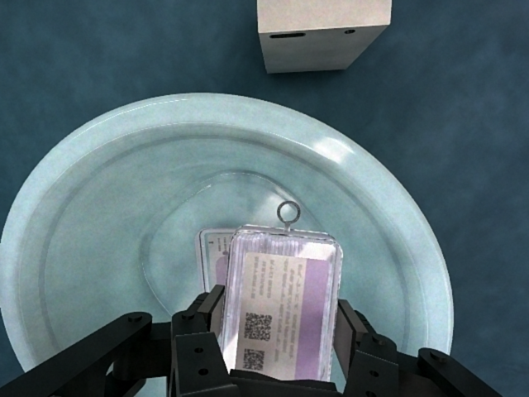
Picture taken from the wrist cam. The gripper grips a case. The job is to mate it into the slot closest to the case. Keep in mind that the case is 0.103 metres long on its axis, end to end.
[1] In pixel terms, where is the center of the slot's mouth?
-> (287, 35)
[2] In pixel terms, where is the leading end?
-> (289, 200)
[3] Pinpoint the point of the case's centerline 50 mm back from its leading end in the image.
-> (280, 294)
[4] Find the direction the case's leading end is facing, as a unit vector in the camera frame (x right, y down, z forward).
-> [0.10, -0.99, -0.02]
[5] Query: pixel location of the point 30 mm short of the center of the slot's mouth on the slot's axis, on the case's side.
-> (288, 105)
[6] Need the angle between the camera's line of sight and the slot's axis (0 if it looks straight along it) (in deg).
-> 71°
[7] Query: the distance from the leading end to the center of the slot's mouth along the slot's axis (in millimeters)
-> 77.2 mm
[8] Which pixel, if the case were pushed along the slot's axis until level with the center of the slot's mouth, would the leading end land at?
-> (287, 36)
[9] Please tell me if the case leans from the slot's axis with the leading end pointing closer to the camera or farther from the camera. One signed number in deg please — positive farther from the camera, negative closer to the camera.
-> +13
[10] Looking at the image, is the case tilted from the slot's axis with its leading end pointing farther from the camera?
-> Yes
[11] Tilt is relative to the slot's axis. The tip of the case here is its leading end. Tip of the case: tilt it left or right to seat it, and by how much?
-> Left by 7°
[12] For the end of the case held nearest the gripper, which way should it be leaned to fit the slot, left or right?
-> right
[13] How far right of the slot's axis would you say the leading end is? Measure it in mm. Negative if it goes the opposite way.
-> +0.1
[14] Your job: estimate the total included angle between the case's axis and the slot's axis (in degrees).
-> 15°
